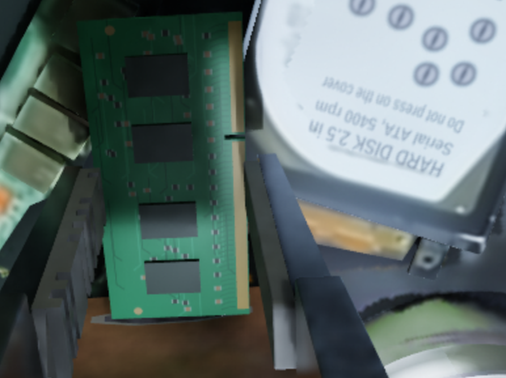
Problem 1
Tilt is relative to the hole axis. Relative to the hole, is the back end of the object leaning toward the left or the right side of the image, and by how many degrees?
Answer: Toward the right side, 4.0 degrees
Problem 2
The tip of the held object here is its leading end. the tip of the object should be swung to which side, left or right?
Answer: right
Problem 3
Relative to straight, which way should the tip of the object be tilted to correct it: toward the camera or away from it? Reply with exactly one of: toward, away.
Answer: away
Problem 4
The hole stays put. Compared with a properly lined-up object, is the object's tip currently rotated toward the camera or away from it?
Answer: The tip is rotated 11.7° toward the camera.
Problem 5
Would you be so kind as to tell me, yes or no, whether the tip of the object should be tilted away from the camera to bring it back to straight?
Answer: Yes
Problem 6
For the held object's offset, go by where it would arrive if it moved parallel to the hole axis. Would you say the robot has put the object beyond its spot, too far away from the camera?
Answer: No
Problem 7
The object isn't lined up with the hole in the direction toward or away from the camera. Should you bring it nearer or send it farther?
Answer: Farther
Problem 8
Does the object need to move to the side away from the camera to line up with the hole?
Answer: Yes
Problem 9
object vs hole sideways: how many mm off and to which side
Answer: 2.1 mm, right
